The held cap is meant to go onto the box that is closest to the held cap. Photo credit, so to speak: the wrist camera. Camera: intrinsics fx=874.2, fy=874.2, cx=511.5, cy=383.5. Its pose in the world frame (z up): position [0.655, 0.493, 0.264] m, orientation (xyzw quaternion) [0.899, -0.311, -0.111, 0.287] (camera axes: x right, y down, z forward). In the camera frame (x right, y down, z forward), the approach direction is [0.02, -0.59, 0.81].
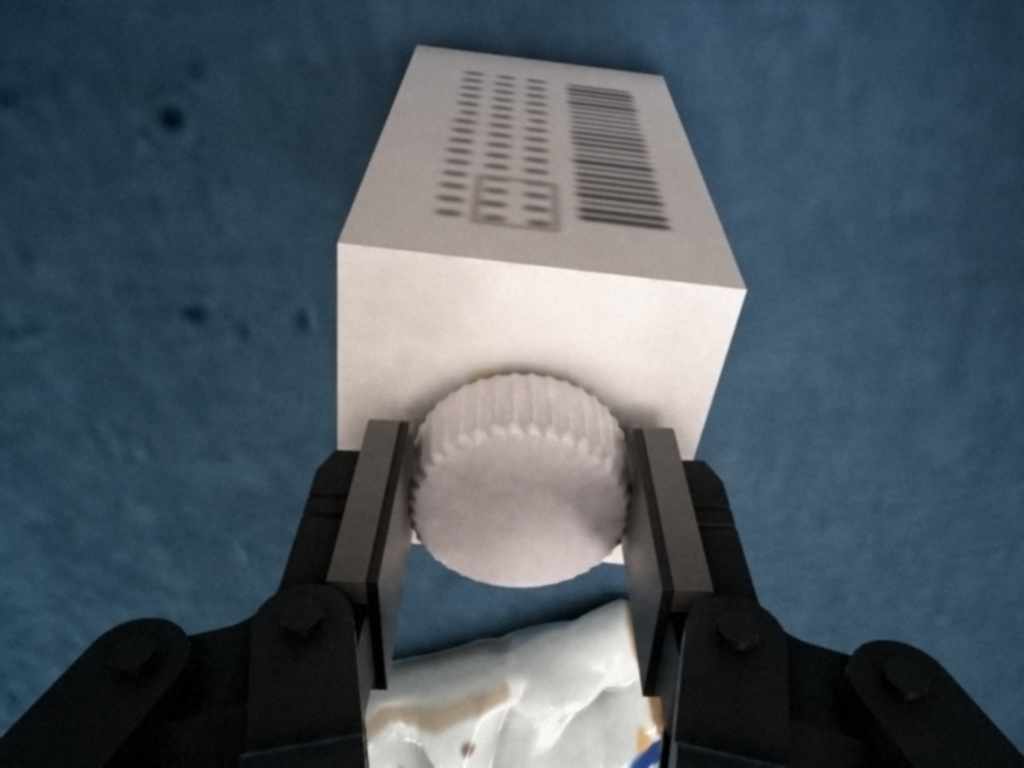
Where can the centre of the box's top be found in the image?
(519, 426)
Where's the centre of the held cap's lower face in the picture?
(520, 459)
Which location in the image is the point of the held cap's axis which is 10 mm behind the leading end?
(520, 499)
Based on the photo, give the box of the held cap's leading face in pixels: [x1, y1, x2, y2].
[413, 371, 627, 535]
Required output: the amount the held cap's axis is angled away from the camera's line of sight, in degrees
41°
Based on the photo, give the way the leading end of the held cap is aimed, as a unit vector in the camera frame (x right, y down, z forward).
[0.01, -0.58, 0.81]
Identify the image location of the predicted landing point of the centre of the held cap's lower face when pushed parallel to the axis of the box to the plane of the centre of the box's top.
(520, 449)
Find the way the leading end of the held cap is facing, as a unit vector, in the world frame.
[-0.01, 0.01, -1.00]
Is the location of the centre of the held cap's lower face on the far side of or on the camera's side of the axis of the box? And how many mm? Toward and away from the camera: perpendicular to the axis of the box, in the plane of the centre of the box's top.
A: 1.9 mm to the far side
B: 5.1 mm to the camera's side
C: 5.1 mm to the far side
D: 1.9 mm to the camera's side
C
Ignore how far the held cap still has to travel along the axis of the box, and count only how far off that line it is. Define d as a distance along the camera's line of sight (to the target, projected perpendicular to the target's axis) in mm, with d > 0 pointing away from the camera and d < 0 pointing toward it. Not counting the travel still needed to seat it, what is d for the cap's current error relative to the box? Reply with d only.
5.1
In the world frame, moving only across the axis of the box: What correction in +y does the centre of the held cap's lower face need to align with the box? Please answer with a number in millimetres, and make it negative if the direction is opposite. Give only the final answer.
4.1
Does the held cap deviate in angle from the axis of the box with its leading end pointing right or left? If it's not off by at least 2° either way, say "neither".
neither
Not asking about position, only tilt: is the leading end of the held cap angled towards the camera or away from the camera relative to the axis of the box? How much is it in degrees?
0°
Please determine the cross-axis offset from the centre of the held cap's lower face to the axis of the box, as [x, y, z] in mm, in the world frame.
[3.0, 4.1, 0.0]
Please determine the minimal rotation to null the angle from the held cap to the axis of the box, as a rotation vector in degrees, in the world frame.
[0, -1, 0]
